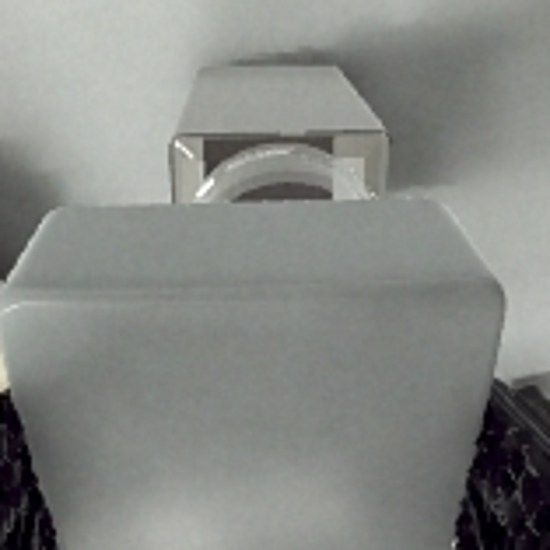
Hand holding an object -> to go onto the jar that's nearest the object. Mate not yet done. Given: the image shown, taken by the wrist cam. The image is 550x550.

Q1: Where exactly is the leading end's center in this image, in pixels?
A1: [251, 374]
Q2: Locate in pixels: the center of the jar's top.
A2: [287, 271]
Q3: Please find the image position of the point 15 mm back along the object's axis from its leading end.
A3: [253, 438]
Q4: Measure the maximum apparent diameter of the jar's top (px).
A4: 212
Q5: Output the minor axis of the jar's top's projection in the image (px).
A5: 185
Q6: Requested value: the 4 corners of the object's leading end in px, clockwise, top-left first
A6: [37, 205], [455, 196], [414, 489], [95, 498]
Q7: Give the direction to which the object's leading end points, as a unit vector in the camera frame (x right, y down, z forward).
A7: [-0.05, -0.37, 0.93]
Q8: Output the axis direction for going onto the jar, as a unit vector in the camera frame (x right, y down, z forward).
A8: [-0.04, -0.34, 0.94]
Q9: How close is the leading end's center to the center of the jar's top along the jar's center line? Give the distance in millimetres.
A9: 59.0 mm
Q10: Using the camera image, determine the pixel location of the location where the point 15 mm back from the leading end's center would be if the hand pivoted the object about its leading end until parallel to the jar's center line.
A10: [253, 436]
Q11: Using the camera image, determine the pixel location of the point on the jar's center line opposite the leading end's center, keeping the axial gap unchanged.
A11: [309, 429]
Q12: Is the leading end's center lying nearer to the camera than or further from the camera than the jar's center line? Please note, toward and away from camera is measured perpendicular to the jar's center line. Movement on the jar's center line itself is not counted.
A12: nearer
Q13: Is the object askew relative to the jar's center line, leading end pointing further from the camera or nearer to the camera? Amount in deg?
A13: 2 degrees nearer
